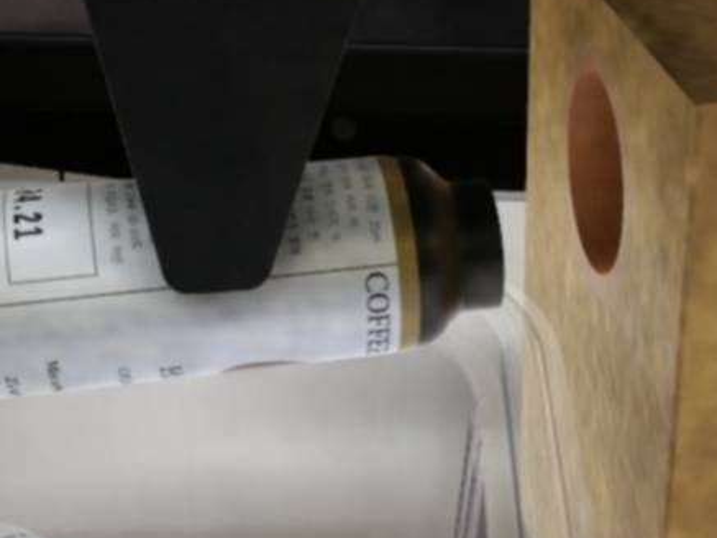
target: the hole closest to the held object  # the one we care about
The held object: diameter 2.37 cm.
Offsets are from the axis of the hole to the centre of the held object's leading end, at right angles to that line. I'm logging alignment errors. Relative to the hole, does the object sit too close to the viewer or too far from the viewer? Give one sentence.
It sits too close to the viewer.
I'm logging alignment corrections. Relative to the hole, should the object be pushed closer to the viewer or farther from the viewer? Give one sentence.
It should be pushed farther from the viewer.
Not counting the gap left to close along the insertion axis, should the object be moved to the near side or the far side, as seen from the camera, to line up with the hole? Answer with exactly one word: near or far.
far
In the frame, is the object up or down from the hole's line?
It's down from the line in the frame.
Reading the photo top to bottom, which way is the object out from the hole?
Toward the bottom
